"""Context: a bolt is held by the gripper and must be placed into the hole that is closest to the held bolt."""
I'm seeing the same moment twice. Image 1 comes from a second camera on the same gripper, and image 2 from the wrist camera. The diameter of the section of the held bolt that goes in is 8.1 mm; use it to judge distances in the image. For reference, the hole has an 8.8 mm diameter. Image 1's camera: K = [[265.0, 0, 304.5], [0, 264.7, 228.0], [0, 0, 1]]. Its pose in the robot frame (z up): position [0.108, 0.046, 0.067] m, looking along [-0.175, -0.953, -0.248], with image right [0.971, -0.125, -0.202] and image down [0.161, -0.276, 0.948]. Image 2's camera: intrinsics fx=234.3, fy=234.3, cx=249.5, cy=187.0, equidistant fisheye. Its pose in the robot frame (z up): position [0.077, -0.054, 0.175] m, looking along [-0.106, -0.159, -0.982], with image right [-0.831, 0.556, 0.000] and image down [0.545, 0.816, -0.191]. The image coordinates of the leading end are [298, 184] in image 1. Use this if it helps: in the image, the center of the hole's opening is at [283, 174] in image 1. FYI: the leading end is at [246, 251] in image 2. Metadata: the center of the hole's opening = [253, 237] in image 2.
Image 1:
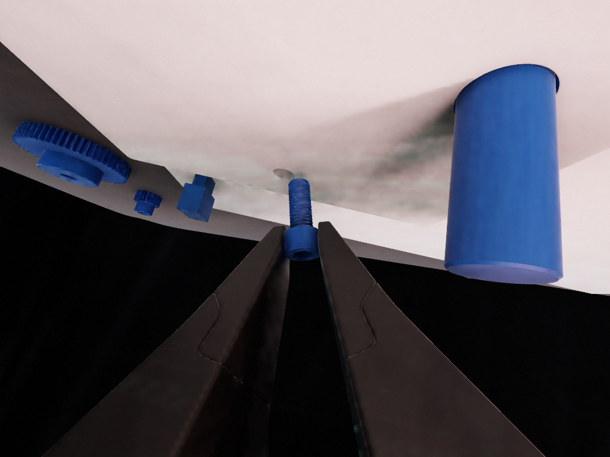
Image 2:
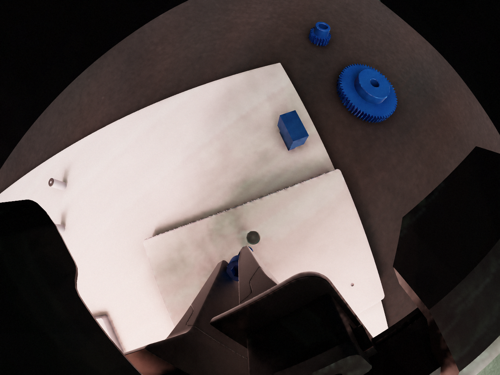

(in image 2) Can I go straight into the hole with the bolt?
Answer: Not yet. Swing the bolt's back end 8.4° right and 16.7° up in the image, pivoting on its leading end. Move the bolt 4.1 mm right and 8.9 mm up in the image. Then slide it straight in.
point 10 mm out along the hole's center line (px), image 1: [278, 196]
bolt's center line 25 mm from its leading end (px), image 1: [302, 245]
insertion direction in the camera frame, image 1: [0.20, -0.95, 0.25]
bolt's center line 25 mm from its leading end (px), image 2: [239, 268]
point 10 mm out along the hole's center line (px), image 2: [253, 237]
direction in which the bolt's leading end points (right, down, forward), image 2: [0.15, -0.10, 0.98]
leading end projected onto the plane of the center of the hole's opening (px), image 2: [247, 251]
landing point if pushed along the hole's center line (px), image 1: [302, 170]

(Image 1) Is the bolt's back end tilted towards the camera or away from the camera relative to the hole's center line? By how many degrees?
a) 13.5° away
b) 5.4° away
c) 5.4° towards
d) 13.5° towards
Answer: d

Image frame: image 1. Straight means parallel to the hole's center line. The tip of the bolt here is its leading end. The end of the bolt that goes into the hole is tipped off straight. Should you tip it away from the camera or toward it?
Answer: toward
